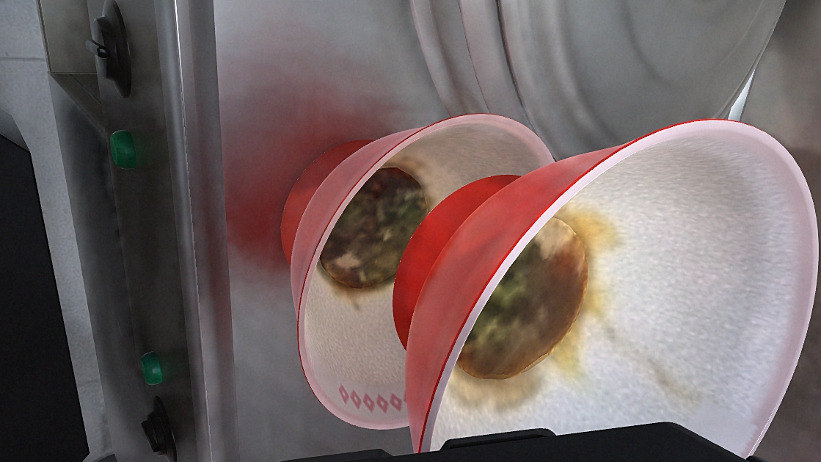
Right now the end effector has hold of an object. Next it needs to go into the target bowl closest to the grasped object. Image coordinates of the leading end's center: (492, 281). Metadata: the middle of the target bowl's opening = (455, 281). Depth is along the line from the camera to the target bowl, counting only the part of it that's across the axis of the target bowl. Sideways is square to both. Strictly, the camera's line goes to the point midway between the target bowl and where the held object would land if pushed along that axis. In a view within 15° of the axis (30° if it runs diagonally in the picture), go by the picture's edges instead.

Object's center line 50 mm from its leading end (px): (561, 327)
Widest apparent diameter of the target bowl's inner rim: 332 px
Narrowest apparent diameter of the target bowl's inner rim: 216 px
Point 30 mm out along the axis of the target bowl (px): (495, 307)
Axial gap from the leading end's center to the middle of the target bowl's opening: 30 mm
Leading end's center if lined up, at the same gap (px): (494, 306)
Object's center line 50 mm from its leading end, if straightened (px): (575, 331)
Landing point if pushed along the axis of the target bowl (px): (452, 257)
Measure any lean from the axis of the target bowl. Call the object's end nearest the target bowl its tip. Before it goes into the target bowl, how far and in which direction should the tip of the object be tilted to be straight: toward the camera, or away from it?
12.2° toward the camera
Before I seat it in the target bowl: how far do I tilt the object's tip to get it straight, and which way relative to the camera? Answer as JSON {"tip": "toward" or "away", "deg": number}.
{"tip": "toward", "deg": 12.2}
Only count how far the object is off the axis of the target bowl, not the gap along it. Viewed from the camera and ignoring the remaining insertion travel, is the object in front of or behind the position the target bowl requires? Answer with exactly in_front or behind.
in_front
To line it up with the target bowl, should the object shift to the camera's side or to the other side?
the other side
